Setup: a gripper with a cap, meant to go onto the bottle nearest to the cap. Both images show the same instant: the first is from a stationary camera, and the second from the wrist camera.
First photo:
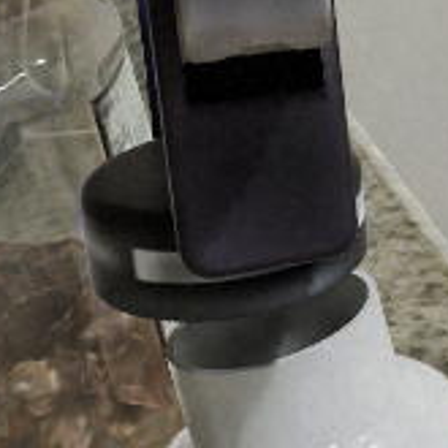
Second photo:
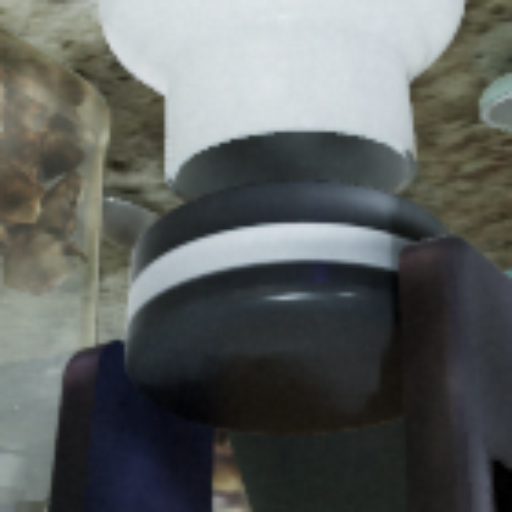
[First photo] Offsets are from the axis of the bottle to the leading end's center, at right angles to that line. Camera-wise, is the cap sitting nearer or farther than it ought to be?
farther
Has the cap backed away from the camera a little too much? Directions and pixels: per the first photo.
Yes
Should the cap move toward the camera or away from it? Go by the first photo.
toward
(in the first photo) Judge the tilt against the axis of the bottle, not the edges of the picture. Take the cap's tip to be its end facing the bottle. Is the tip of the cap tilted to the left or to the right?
The tip is tilted to the left.
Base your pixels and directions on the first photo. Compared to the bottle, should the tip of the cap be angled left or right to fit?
Right.
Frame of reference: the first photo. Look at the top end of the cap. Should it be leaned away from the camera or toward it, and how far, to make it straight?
Away from the camera, 4.5 degrees
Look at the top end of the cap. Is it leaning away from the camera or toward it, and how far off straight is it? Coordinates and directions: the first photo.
Toward the camera, 4.5 degrees
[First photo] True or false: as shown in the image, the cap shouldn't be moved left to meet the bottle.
True
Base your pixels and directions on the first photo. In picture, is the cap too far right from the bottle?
No
